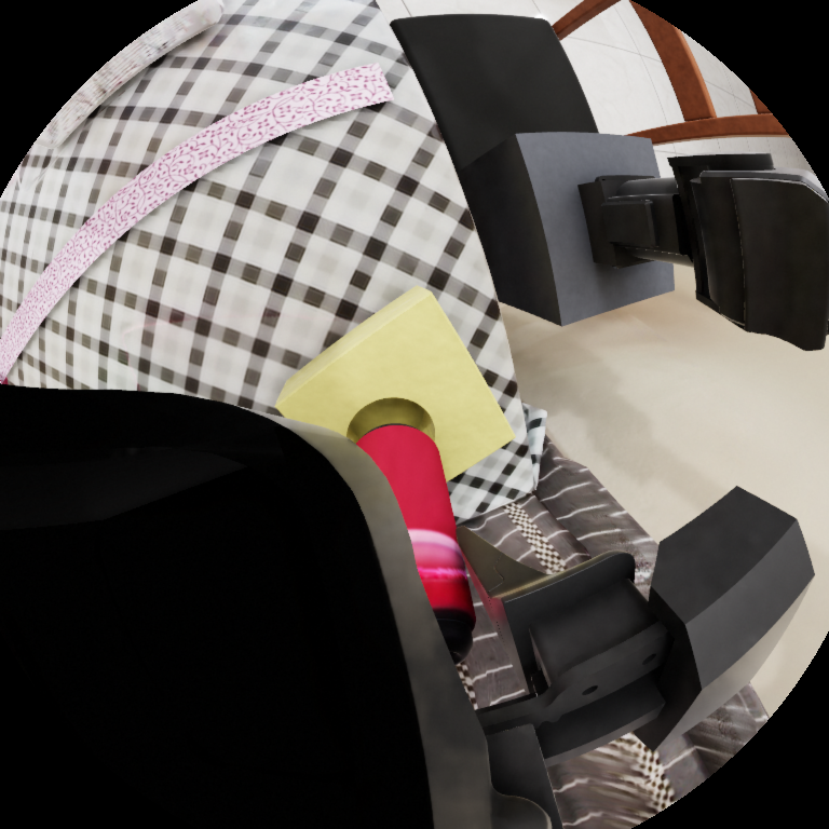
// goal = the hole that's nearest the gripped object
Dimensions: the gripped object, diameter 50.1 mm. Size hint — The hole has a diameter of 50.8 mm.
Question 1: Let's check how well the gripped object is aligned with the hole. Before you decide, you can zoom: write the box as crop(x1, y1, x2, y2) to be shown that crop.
crop(310, 350, 500, 540)
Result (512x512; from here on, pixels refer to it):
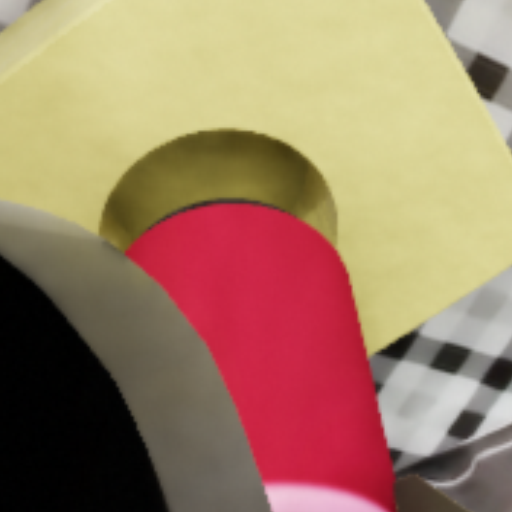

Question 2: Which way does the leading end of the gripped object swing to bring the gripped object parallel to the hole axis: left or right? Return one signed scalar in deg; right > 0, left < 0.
-3.1

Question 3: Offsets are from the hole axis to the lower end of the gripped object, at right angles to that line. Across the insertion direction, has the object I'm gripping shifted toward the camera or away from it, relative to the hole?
It has shifted away from the camera.

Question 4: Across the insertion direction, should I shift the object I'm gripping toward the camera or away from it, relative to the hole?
I should shift it toward the camera.
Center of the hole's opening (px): (219, 239)
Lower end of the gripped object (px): (226, 288)
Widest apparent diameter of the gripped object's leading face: 213 px
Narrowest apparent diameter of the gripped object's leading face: 172 px
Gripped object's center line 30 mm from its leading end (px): (238, 384)
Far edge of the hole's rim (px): (240, 331)
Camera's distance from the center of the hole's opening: 18.3 cm
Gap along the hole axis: 6.8 mm
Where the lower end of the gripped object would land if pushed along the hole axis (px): (222, 270)
